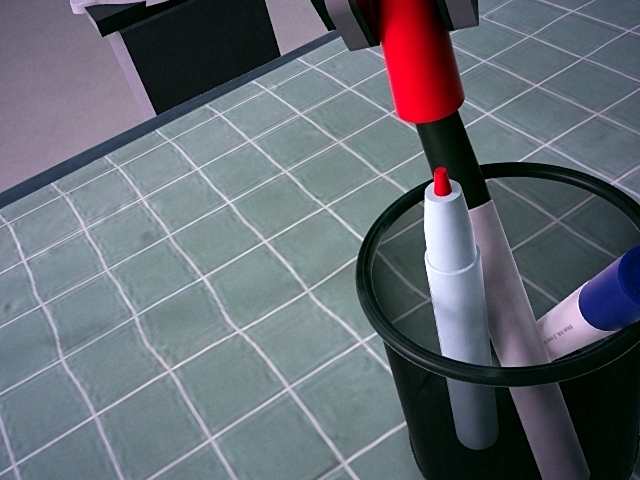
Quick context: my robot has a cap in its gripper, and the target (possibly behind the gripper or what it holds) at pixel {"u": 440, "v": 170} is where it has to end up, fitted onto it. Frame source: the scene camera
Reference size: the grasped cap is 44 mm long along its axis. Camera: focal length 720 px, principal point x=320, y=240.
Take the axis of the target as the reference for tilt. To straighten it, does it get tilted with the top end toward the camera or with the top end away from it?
Top toward
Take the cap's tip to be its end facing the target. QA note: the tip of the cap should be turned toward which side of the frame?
Left
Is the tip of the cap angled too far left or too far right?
Too far right
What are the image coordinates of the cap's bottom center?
x=430, y=103
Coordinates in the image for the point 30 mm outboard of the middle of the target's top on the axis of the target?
x=426, y=72
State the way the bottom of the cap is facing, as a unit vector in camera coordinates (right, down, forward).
[0.29, 0.74, 0.61]
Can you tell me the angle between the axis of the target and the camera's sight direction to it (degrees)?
52
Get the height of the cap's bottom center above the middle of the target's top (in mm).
21.1
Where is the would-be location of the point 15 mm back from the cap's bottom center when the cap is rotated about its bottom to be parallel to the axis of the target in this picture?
x=422, y=49
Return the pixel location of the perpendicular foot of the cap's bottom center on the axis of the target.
x=430, y=103
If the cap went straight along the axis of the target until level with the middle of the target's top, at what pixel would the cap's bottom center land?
x=439, y=170
